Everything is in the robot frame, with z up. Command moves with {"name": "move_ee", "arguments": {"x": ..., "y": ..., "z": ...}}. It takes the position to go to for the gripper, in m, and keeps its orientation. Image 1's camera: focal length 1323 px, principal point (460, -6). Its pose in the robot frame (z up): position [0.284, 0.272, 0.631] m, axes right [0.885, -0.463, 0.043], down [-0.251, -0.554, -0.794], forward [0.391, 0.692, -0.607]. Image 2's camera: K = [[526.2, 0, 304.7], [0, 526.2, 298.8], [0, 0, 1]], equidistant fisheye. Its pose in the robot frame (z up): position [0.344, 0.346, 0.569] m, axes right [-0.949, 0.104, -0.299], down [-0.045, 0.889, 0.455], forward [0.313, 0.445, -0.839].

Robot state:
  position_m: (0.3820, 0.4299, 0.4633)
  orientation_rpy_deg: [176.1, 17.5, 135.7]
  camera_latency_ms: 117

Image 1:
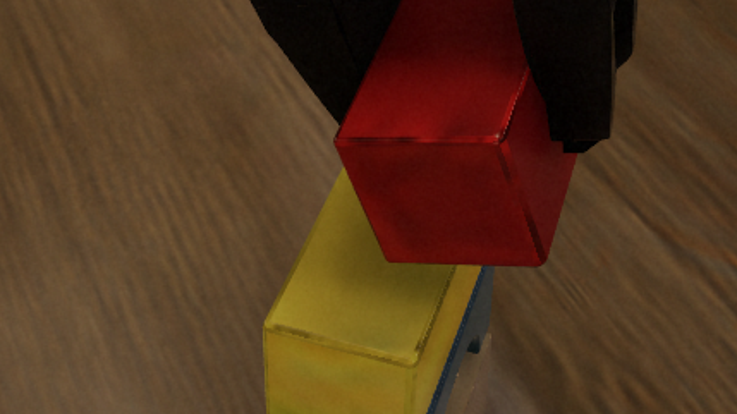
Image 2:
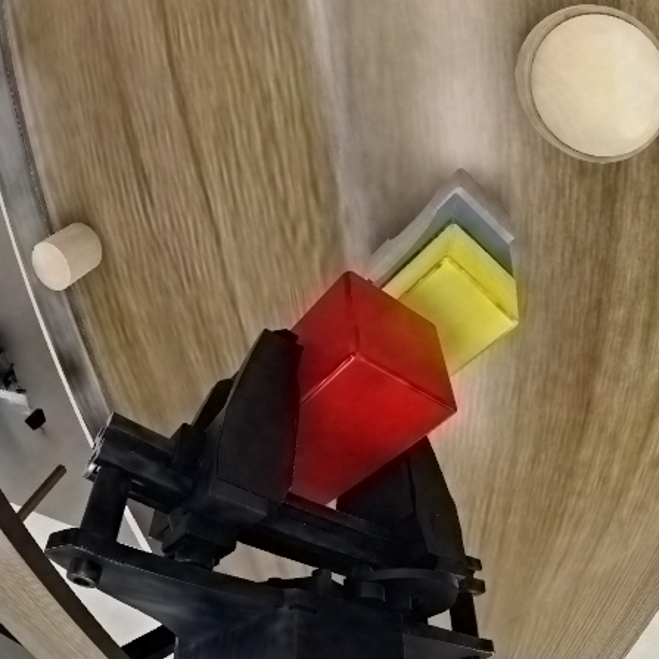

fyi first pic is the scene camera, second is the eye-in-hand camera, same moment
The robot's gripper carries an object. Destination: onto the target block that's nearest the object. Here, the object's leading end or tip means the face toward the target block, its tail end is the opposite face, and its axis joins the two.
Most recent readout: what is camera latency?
117 ms

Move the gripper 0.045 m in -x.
{"name": "move_ee", "arguments": {"x": 0.3370, "y": 0.4299, "z": 0.4633}}
